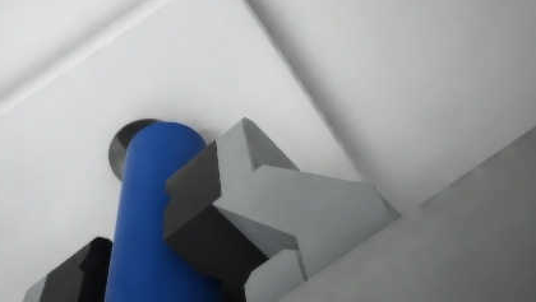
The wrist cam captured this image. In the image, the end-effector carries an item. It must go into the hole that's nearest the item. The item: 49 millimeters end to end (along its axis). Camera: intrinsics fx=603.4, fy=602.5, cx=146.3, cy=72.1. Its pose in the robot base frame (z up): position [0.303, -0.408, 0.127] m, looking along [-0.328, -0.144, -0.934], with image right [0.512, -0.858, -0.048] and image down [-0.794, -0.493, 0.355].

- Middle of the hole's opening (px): (150, 157)
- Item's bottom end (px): (167, 158)
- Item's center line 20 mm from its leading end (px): (166, 220)
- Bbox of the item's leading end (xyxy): [126, 120, 209, 194]
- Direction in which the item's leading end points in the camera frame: [0.04, -0.36, 0.93]
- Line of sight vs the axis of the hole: 29 deg
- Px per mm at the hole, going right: 5.0
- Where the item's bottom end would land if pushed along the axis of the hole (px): (168, 142)
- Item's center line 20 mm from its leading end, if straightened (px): (165, 220)
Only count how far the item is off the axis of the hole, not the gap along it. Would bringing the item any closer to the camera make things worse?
Yes
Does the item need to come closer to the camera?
No.
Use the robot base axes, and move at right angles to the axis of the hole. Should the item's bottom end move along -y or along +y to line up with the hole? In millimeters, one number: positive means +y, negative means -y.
1.3
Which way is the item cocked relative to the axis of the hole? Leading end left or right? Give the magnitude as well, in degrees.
0 deg
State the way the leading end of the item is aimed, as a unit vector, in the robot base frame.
[0.00, 0.01, -1.00]
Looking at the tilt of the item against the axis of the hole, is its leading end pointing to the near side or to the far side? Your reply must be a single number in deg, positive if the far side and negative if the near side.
0
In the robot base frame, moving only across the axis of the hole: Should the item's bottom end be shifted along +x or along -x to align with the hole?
-x
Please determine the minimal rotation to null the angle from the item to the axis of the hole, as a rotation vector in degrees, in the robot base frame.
[0, 0, 0]
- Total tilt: 0 deg
